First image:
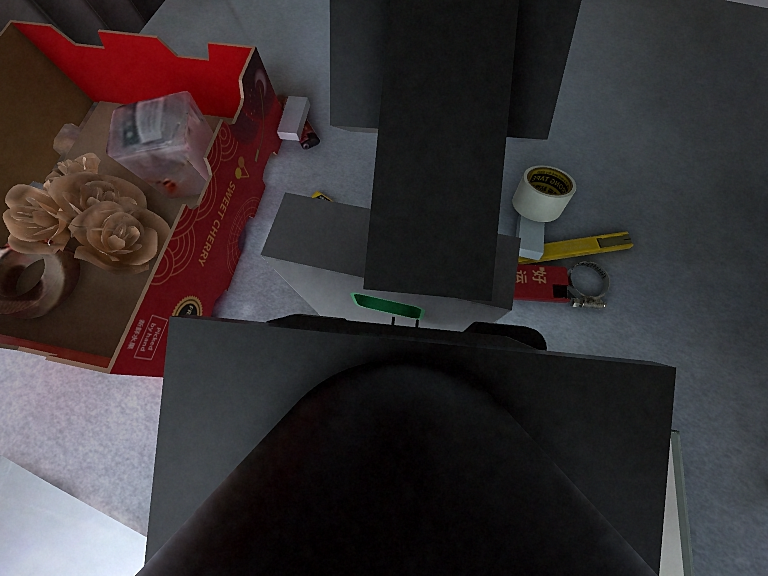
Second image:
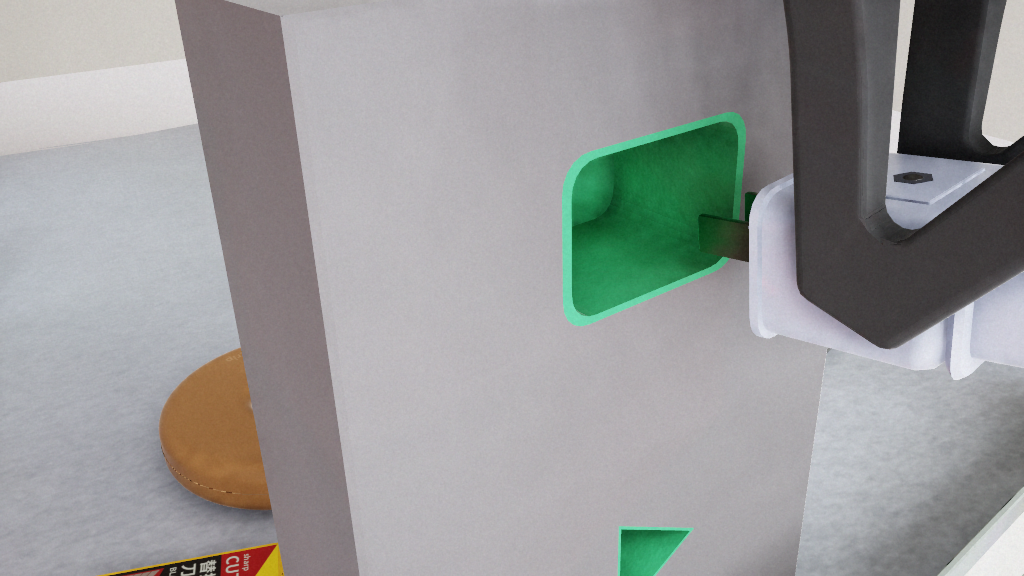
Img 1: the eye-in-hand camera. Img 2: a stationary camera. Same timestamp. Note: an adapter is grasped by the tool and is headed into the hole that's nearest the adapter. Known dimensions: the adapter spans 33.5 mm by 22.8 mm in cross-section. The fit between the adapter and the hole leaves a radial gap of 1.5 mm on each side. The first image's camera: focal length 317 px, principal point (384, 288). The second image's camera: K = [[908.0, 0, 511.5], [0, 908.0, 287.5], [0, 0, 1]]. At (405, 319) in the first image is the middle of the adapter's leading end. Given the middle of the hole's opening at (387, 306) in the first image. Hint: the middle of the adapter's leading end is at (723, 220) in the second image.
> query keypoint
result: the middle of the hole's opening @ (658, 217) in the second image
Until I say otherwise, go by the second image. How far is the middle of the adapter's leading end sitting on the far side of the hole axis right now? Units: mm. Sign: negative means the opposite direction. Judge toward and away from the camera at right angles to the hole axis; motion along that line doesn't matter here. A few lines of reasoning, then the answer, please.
The second image: leading end at (723, 220), hole at (658, 217)
The first image: leading end at (405, 319), hole at (387, 306)
Let g be the gap along the axis, d the offset away from the second image's camera, and s the offset downward in the second image
s ≈ -3.1 mm
In the second image it looks 10.0 mm out along the axis: 0.77 g + 0.64 d + 0.01 s = 10.0
In the first image it looks 11.1 mm across the axis (right is positive): 0.92 d - 0.39 s = 11.1
Solving: g = 4.1 mm, d = 10.8 mm
Final answer: 10.8
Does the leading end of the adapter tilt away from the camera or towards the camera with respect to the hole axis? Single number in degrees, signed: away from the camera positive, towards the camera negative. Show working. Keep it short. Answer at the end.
Leading end at (723, 220)
10 mm back along its center line: (778, 230)
If it were straight, that would be at (773, 238)
The difference has a component of 1.8 px away from the camera
At about 3.57 px/mm, that's 1.8 / 3.57 = 0.5 mm
Its rear end leans asin(0.5 / 10) = 3° that way, so its leading end points towards the camera
Final answer: -3
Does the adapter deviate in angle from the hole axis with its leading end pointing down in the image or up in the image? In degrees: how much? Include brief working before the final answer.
Leading end at (723, 220)
10 mm back along its center line: (778, 230)
If it were straight, that would be at (773, 238)
The difference has a component of 9.3 px up in the image
At about 6.51 px/mm, that's 9.3 / 6.51 = 1.4 mm
Its rear end leans asin(1.4 / 10) = 8° that way, so its leading end points down in the image
Final answer: Down, 8°
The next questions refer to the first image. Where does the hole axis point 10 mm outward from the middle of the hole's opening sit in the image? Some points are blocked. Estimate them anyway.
(383, 324)
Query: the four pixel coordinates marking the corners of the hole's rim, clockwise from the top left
(352, 292), (422, 308), (418, 319), (358, 305)
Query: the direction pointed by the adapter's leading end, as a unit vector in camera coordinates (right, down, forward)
[0.13, -0.91, 0.40]
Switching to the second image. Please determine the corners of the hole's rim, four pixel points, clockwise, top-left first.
(571, 165), (740, 115), (729, 259), (572, 324)
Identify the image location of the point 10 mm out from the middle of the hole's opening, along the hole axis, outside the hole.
(706, 235)
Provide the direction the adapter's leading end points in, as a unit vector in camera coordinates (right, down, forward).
[-0.69, -0.21, 0.70]
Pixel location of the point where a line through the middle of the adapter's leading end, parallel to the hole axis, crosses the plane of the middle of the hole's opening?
(704, 213)
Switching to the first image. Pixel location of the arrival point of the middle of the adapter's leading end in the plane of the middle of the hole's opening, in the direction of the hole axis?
(407, 312)
